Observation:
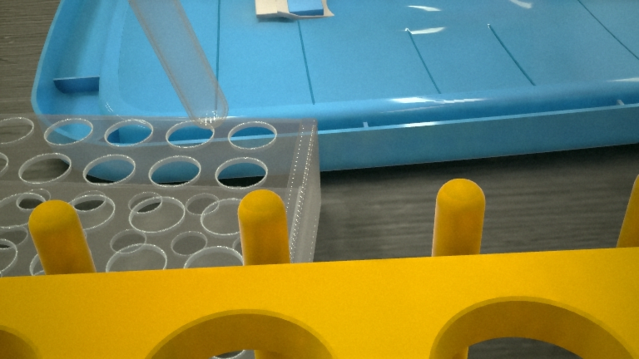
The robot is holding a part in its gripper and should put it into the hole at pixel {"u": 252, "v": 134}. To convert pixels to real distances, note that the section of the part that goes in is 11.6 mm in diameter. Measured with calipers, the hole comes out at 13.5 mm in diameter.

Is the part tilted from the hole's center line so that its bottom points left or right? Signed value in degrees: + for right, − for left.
16
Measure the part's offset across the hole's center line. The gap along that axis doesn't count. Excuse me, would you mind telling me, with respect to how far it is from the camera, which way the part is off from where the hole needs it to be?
Too near the camera
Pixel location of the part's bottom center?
[215, 124]
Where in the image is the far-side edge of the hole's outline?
[250, 122]
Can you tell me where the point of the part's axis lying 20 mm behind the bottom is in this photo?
[187, 67]
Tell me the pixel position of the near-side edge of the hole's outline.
[254, 147]
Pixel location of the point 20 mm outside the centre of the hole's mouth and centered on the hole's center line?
[245, 75]
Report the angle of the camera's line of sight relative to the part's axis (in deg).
60
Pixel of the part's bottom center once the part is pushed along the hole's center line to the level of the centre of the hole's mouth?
[218, 141]
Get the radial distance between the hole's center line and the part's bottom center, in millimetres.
10.3
